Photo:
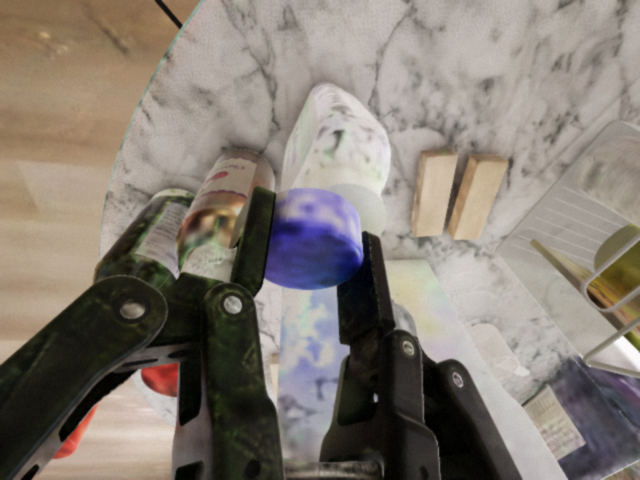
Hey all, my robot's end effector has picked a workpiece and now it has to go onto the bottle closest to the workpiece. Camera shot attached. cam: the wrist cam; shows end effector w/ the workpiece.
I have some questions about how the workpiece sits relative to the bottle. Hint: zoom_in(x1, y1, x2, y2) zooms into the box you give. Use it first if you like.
zoom_in(160, 110, 430, 380)
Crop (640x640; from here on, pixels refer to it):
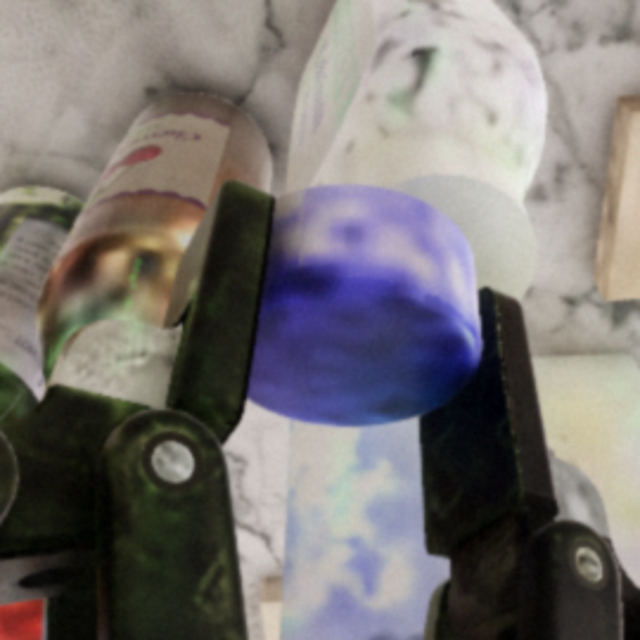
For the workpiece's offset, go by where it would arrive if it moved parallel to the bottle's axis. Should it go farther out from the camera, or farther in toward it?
Farther out from the camera, 7.0 mm.
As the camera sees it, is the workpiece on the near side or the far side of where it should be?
the near side
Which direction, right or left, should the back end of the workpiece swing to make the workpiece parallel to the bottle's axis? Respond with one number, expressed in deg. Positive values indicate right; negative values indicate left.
6
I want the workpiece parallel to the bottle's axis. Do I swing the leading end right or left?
Left
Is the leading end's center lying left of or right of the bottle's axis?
Left
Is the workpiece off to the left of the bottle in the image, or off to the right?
It's off to the left.
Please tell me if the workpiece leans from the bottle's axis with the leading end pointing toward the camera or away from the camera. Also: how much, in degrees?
Toward, 17°
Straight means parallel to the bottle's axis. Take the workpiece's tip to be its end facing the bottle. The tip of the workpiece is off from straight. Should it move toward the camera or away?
away
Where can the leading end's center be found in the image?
(349, 274)
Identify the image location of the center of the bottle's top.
(434, 269)
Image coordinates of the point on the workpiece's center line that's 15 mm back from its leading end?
(345, 352)
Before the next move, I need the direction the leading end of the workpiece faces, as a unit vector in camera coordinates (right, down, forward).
[0.02, -0.80, 0.61]
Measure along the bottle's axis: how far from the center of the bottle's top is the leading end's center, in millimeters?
8.7 mm
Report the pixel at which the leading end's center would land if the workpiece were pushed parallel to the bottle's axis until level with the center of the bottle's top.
(348, 246)
